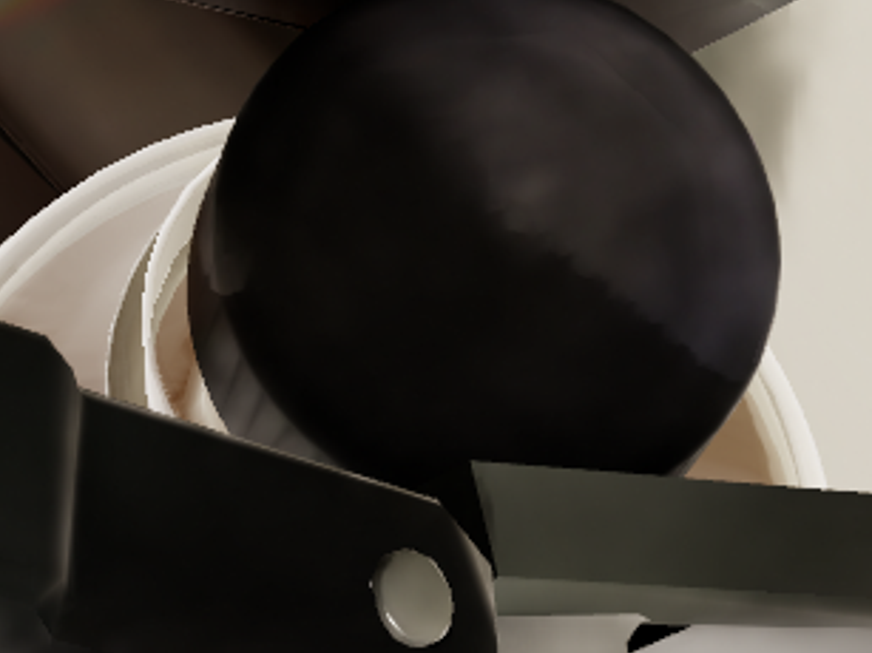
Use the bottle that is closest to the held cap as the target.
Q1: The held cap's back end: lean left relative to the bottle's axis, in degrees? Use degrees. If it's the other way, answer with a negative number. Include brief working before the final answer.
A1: Leading end at (465, 300)
10 mm back along its center line: (498, 241)
If it were straight, that would be at (473, 240)
The difference has a component of 25.2 px right
At about 19.43 px/mm, that's 25.2 / 19.43 = 1.3 mm
Its back end leans asin(1.3 / 10) = 7° that way, so its leading end points left
Answer: -7
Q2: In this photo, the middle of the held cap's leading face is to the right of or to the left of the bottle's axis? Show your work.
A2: Leading end at (465, 300), bottle at (363, 306)
Gap along the axis ≈ 5.8 mm
Pushed straight on, it lands at (460, 333)
Its miss has a component of 99.5 px right
Scale that way ≈ 18.11 px/mm
Offset = 99.5 / 18.11 = 5.5 mm
Answer: Right
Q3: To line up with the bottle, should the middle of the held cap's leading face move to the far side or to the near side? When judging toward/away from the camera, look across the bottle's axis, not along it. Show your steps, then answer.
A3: Leading end at (465, 300), bottle at (363, 306)
Gap along the axis ≈ 5.8 mm
Pushed straight on, it lands at (460, 333)
Its miss has a component of 17.4 px to the near side
Scale that way ≈ 17.24 px/mm
Offset = 17.4 / 17.24 = 1.0 mm
Answer: Far side
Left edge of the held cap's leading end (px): (187, 261)
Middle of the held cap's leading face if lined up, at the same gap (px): (365, 273)
